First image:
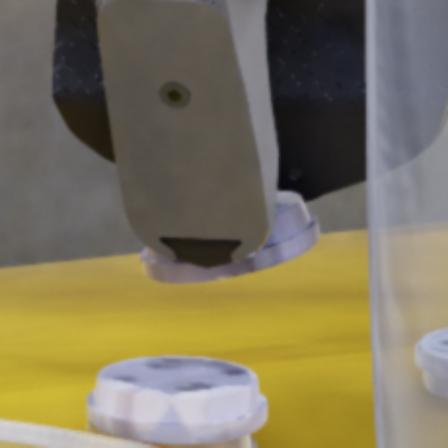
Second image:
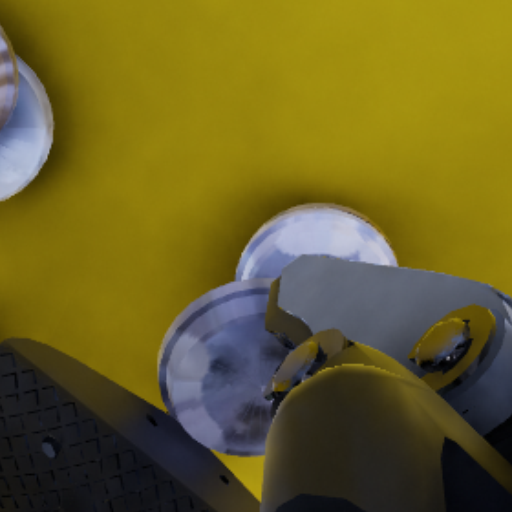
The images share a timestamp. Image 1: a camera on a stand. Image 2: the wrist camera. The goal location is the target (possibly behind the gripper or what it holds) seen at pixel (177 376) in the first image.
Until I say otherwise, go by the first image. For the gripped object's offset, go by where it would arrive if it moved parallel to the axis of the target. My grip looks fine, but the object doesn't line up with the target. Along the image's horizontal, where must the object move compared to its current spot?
To the left of it.
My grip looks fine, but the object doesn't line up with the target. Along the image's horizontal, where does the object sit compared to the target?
To the right of it.
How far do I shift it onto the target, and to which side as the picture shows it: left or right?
7.5 mm to the left
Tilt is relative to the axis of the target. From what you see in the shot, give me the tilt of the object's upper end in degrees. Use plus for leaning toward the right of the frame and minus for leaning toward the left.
-13°
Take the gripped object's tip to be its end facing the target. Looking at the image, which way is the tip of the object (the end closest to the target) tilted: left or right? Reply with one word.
right
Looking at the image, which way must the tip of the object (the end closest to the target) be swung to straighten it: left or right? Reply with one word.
left
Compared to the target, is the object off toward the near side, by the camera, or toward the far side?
Toward the far side, 5.8 mm.
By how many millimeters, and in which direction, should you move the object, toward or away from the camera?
5.8 mm toward the camera
